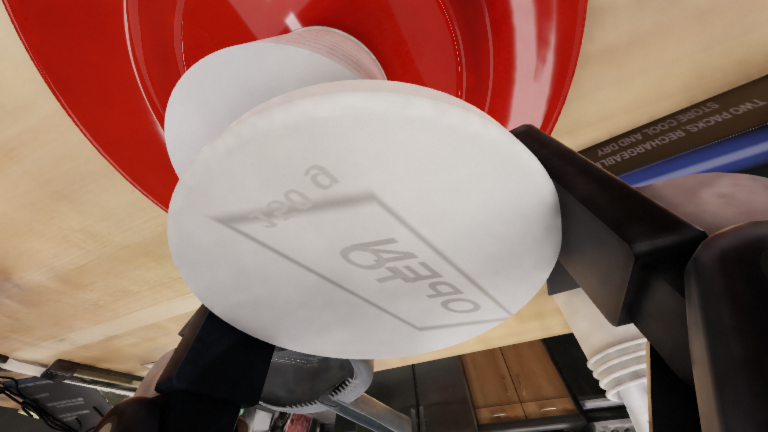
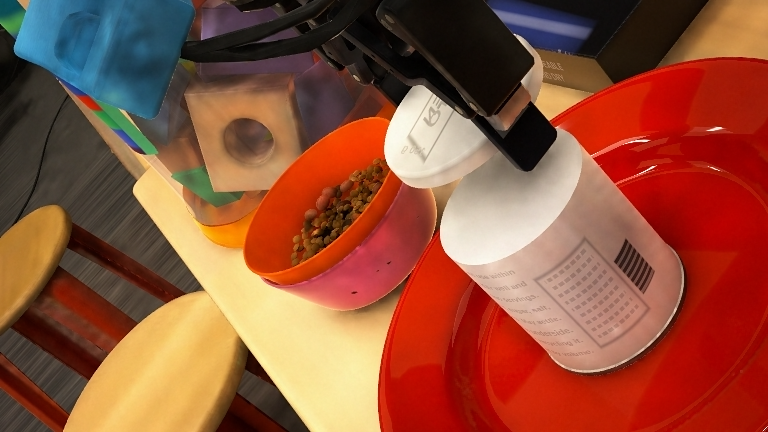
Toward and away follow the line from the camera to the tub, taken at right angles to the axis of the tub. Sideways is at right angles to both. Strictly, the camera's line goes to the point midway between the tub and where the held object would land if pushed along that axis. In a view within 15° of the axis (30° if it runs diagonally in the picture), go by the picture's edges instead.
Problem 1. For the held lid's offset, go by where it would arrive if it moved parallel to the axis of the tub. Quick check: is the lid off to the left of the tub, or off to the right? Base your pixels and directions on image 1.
It's off to the right.

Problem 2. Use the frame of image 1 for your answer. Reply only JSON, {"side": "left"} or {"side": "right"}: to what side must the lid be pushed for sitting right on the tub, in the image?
{"side": "left"}

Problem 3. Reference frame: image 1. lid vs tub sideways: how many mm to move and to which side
24.5 mm, left
